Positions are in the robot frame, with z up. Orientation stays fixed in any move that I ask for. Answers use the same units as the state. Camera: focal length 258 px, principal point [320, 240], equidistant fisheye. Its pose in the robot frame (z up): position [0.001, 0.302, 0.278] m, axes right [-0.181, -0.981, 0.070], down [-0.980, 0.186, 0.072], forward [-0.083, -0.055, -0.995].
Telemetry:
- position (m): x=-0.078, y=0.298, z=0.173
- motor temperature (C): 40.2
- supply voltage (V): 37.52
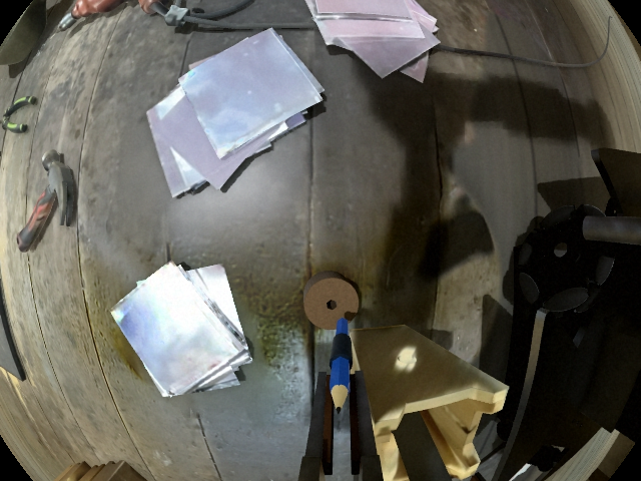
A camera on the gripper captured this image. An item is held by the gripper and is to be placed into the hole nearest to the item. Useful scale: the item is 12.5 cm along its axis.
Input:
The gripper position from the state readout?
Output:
x=-0.078, y=0.298, z=0.173
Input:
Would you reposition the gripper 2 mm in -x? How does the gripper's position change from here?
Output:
x=-0.002, y=0.000, z=0.000
